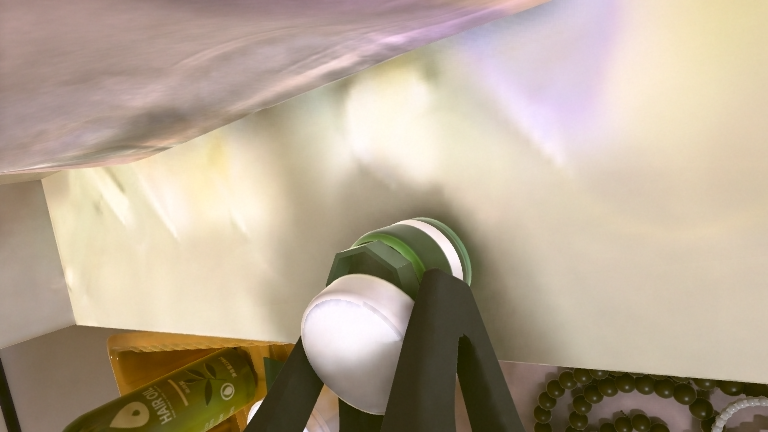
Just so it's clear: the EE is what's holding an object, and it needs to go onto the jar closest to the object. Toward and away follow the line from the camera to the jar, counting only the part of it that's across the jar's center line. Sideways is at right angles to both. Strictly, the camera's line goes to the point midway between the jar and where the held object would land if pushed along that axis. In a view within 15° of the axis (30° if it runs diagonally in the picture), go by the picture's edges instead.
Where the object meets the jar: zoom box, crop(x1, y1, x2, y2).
crop(260, 162, 530, 432)
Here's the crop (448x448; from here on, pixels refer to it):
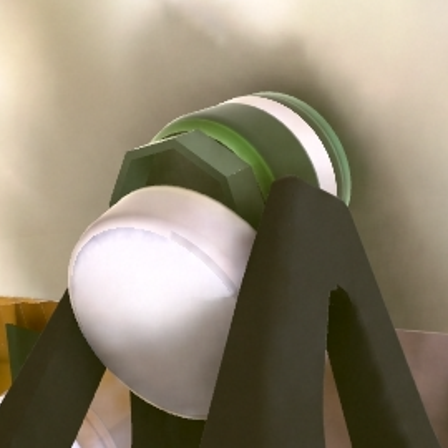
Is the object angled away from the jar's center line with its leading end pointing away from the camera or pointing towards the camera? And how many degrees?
0°
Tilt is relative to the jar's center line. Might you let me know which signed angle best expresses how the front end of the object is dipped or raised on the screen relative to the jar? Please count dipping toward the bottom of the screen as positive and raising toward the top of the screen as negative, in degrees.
-10°
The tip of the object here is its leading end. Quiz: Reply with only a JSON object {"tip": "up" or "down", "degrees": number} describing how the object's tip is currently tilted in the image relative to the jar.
{"tip": "up", "degrees": 10}
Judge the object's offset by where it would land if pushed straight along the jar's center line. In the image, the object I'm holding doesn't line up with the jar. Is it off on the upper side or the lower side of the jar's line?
lower
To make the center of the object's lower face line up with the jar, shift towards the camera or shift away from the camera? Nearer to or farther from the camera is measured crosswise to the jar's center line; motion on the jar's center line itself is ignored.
Away
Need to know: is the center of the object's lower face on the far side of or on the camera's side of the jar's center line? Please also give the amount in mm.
1.5 mm to the camera's side
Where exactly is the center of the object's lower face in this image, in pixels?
[194, 285]
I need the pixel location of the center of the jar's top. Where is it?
[174, 224]
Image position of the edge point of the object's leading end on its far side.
[127, 318]
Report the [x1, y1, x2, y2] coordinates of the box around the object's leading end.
[103, 183, 296, 382]
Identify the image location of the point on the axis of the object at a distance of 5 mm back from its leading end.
[175, 304]
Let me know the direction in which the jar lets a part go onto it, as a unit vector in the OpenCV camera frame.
[0.60, -0.19, 0.77]
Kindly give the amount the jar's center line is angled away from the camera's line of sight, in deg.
45
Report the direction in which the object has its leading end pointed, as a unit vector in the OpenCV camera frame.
[0.51, -0.34, 0.79]
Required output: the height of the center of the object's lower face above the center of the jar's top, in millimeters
3.7
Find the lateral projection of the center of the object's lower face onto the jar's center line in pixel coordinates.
[158, 232]
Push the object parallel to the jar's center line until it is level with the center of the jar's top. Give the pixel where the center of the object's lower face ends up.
[209, 276]
